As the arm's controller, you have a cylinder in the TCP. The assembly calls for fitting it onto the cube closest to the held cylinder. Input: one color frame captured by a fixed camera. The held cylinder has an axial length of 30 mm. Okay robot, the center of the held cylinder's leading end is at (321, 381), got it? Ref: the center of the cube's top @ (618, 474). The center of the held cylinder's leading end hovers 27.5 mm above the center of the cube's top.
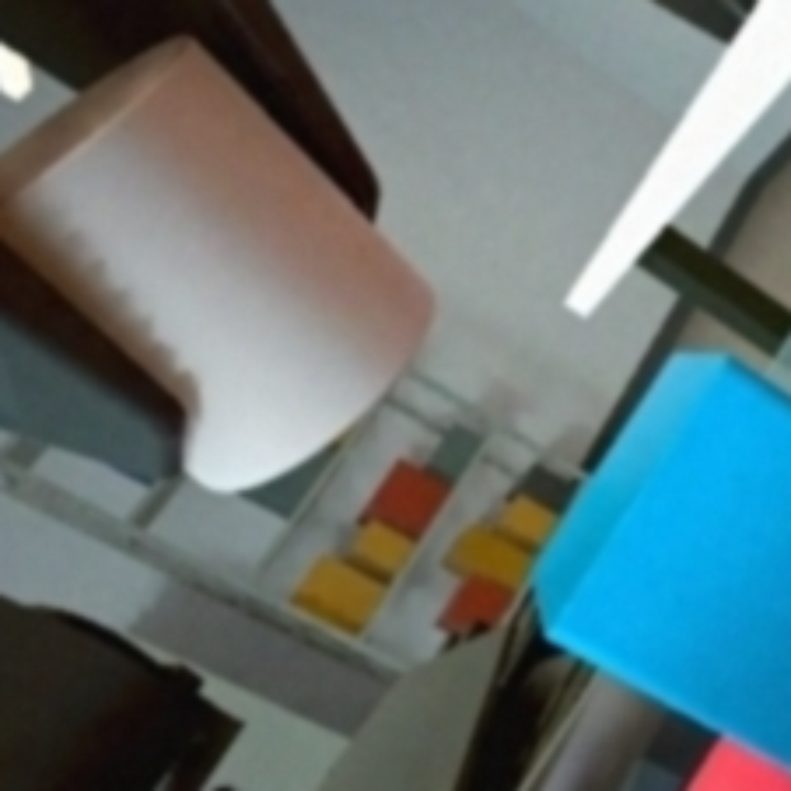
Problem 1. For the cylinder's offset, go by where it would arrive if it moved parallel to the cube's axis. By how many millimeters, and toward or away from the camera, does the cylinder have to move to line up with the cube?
14.7 mm toward the camera.
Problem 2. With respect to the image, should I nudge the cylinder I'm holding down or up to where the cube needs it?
up
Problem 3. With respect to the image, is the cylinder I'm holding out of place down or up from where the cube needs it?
down
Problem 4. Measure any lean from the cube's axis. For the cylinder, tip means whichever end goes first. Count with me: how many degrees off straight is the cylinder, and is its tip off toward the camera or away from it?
24 degrees, away from the camera.
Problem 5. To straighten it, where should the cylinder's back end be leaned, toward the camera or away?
It should be leaned away from the camera.
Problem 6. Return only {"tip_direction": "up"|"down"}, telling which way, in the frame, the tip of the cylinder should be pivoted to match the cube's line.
{"tip_direction": "up"}
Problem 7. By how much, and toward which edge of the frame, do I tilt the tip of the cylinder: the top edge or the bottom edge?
12° toward the top edge
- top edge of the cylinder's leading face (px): (426, 283)
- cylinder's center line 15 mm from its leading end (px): (196, 270)
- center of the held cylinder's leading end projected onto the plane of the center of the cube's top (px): (562, 522)
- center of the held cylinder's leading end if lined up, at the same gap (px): (352, 312)
